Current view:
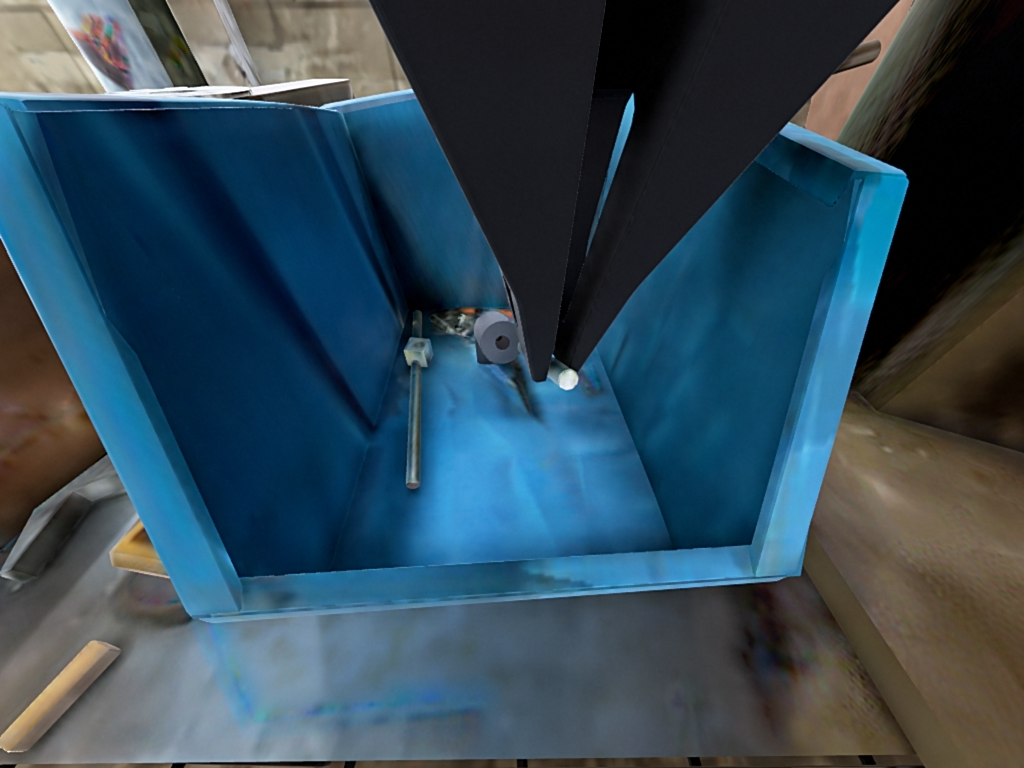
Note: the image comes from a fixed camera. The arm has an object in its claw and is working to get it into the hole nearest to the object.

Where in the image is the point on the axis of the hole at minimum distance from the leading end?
[511, 354]

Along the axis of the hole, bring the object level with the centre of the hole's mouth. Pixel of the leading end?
[513, 336]

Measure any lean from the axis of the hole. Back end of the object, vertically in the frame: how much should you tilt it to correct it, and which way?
4°, down

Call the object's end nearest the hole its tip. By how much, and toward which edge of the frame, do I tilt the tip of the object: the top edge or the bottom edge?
4° toward the top edge

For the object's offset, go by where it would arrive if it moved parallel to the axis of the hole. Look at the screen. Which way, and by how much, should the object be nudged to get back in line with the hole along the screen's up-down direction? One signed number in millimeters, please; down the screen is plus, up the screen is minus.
+2.7 mm

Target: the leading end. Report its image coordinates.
[524, 346]

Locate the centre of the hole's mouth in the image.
[502, 342]

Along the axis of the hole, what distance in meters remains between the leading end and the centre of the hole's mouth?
0.0188 m

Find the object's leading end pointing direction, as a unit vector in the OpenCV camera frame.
[-0.19, -0.27, 0.94]

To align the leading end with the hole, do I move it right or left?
left

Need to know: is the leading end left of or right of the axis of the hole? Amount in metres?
right, 0.0046 m

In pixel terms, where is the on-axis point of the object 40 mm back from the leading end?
[559, 373]

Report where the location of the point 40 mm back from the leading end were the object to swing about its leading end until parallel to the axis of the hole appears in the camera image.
[560, 382]
